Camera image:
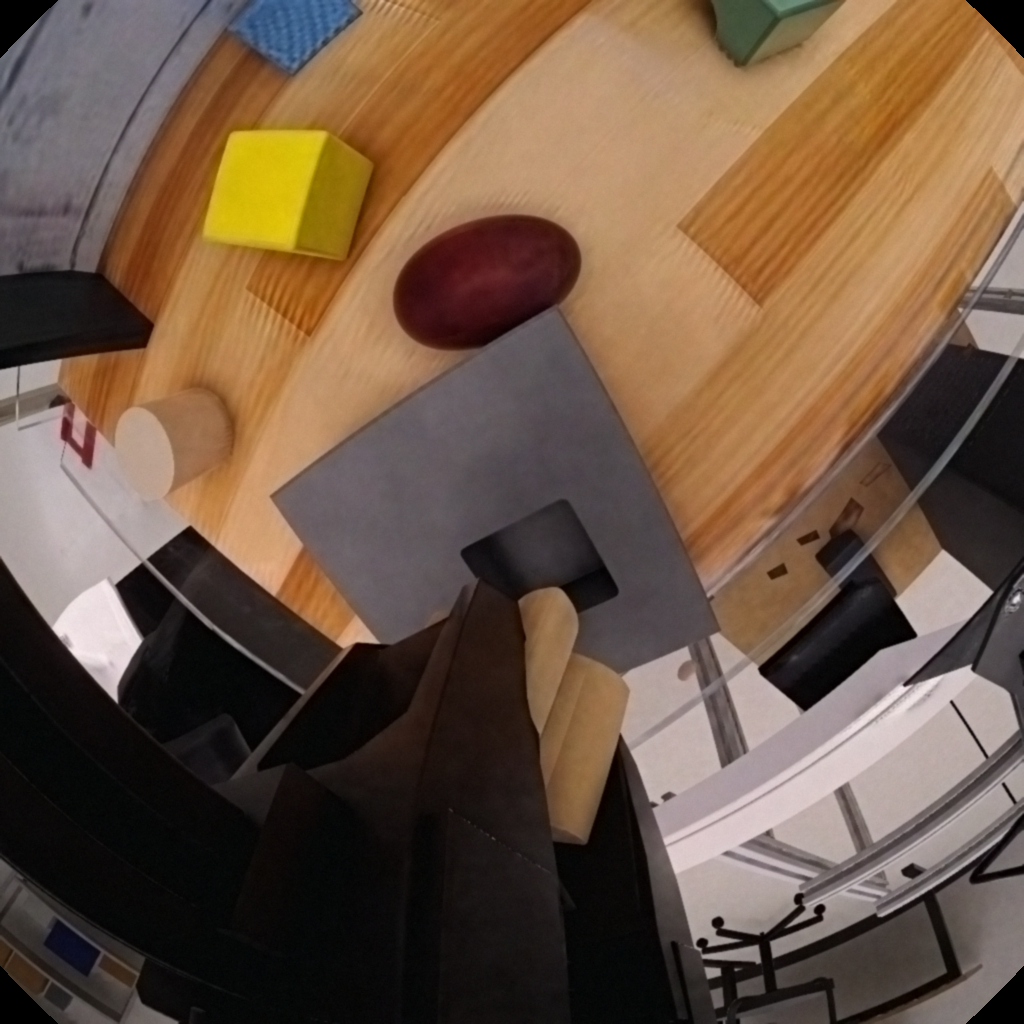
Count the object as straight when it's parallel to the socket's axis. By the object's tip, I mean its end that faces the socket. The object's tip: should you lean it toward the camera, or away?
away
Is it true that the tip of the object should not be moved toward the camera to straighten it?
Yes
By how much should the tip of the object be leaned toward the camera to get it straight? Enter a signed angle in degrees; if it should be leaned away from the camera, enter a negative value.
-14°
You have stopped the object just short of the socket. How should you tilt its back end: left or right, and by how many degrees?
Right, 13°
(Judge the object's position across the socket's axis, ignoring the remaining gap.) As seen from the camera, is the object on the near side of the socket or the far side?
near
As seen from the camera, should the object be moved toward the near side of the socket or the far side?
far
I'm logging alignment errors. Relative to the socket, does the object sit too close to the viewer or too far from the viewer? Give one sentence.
It sits too close to the viewer.
